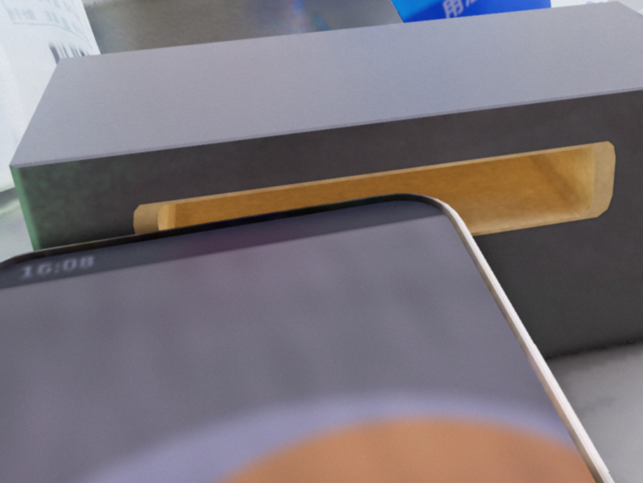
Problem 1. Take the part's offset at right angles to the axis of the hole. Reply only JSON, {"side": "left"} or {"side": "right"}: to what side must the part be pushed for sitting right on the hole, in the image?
{"side": "right"}

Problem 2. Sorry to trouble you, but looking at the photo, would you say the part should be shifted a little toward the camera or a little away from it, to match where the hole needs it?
away

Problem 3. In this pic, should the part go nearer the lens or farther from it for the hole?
Farther

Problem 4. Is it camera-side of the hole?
Yes.

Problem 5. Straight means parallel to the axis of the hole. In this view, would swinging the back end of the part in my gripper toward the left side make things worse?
No

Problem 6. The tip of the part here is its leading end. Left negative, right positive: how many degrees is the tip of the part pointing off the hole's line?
-2°

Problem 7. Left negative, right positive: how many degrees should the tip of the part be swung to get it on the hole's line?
2°

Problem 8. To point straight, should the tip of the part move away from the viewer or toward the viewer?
away

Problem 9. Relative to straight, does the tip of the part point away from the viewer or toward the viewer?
toward
